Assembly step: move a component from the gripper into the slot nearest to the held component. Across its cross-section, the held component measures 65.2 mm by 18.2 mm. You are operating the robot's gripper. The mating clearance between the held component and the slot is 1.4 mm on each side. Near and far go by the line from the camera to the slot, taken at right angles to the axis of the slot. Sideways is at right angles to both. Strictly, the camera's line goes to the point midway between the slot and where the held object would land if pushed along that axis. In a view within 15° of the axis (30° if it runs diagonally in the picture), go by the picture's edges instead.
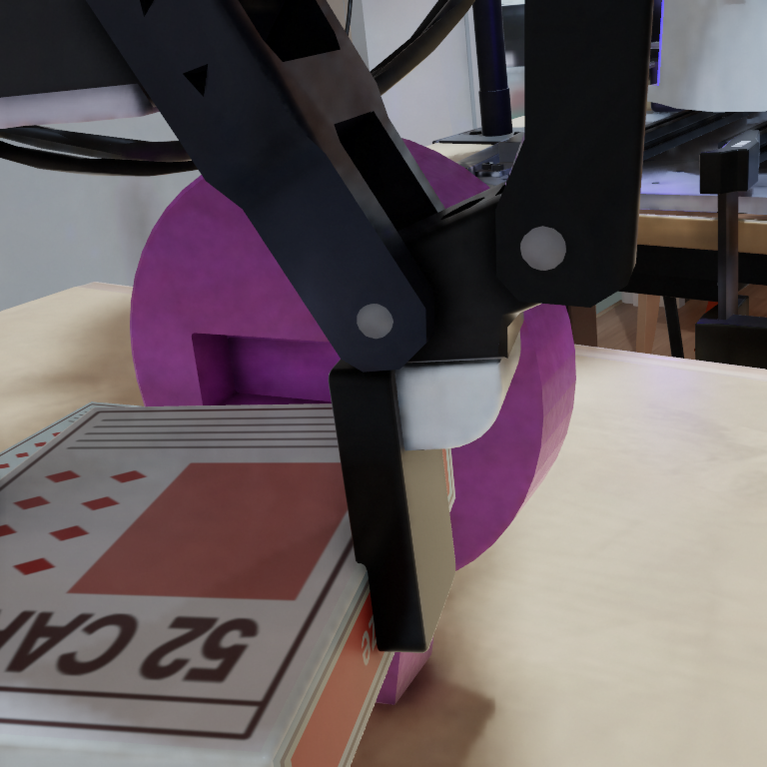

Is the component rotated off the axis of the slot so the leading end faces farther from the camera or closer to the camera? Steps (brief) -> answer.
Leading end at [269, 451]
50 mm back along its center line: [146, 602]
If it were straight, that would be at [76, 599]
The difference has a component of 46.1 px closer to the camera
At about 4.76 px/mm, that's 46.1 / 4.76 = 9.7 mm
Its rear end leans asin(9.7 / 50) = 11° that way, so its leading end points farther from the camera
Final answer: Farther

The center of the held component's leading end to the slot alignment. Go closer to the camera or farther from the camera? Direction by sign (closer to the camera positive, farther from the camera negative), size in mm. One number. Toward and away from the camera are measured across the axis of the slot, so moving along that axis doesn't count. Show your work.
Leading end at [269, 451], slot at [317, 384]
Gap along the axis ≈ 56.9 mm
Pushed straight in, it lands at [407, 345]
Its miss has a component of 94.9 px closer to the camera
Scale that way ≈ 3.66 px/mm
Offset = 94.9 / 3.66 = 25.9 mm
Final answer: -25.9

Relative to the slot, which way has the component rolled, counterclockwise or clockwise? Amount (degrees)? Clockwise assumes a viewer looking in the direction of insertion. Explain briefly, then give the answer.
Across its leading end, its midline runs from [101, 452] to [452, 450]
Matched to the slot, that would run from [100, 449] to [452, 453]
So it's rolled about 1° counterclockwise
Final answer: Counterclockwise, 1°
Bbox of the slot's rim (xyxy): [190, 332, 456, 440]
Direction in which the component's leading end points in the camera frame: [0.23, -0.35, 0.91]
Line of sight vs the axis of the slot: 37°
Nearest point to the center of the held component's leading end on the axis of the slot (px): [168, 491]
